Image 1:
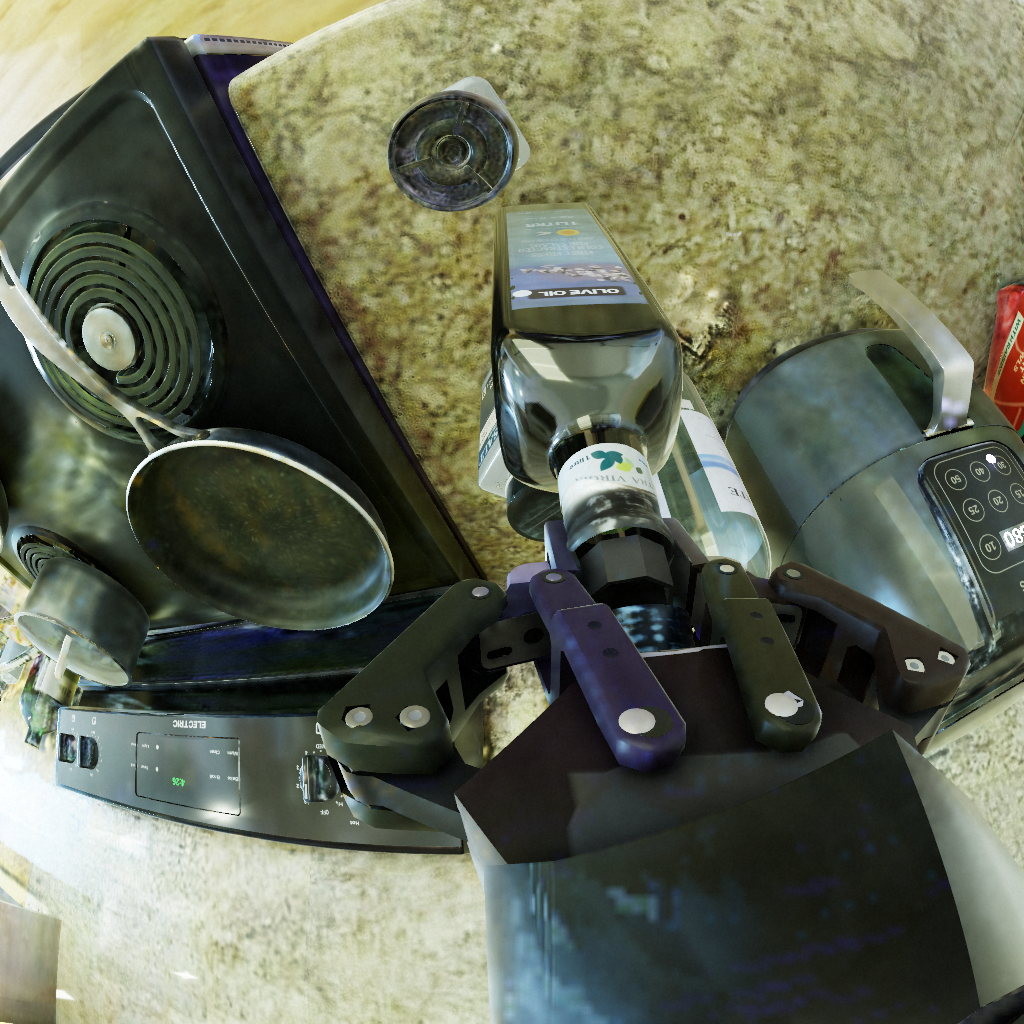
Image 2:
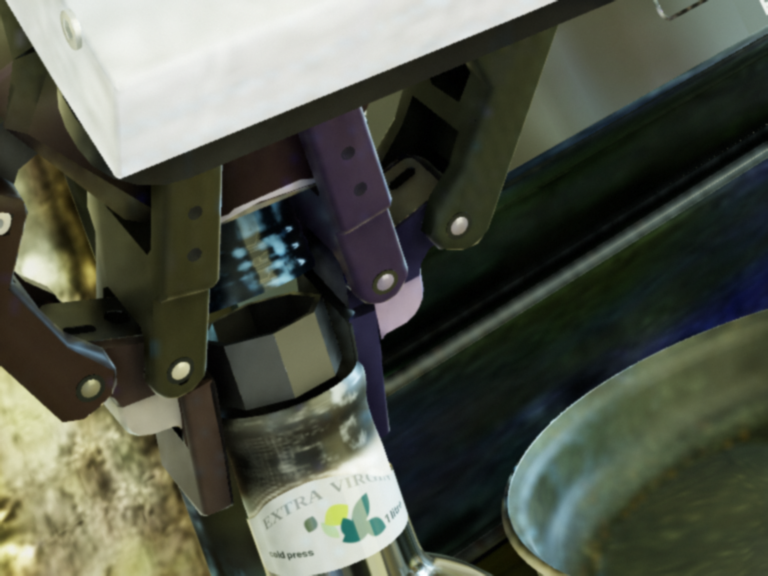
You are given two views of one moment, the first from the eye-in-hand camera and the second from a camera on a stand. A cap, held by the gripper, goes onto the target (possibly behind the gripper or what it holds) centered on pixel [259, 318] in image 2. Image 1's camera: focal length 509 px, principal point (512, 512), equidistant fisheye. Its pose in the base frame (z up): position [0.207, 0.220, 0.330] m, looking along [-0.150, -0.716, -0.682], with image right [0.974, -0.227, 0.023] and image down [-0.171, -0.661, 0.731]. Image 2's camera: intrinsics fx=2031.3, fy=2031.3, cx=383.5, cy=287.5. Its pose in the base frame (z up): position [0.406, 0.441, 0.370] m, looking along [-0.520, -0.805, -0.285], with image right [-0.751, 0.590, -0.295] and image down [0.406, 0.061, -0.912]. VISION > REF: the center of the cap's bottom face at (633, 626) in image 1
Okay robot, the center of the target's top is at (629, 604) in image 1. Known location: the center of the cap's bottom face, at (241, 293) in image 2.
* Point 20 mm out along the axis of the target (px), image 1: (640, 668)
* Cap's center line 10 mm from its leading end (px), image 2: (223, 247)
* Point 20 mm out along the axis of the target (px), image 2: (227, 226)
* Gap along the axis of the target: 5.3 mm
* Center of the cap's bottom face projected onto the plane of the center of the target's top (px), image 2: (250, 317)
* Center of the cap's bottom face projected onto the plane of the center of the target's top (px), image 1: (630, 610)
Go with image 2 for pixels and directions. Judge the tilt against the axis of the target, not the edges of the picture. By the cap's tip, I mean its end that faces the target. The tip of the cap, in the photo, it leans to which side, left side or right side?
right
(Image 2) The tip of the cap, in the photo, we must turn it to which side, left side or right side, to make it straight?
left
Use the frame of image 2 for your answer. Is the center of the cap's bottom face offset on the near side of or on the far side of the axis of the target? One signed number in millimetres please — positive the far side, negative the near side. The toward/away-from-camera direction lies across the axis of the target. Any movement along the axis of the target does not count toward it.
2.9
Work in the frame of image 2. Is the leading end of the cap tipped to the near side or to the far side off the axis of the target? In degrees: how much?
10° to the near side
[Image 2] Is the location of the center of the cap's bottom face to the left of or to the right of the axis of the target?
Left
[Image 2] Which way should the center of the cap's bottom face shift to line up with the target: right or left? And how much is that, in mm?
1.7 mm right
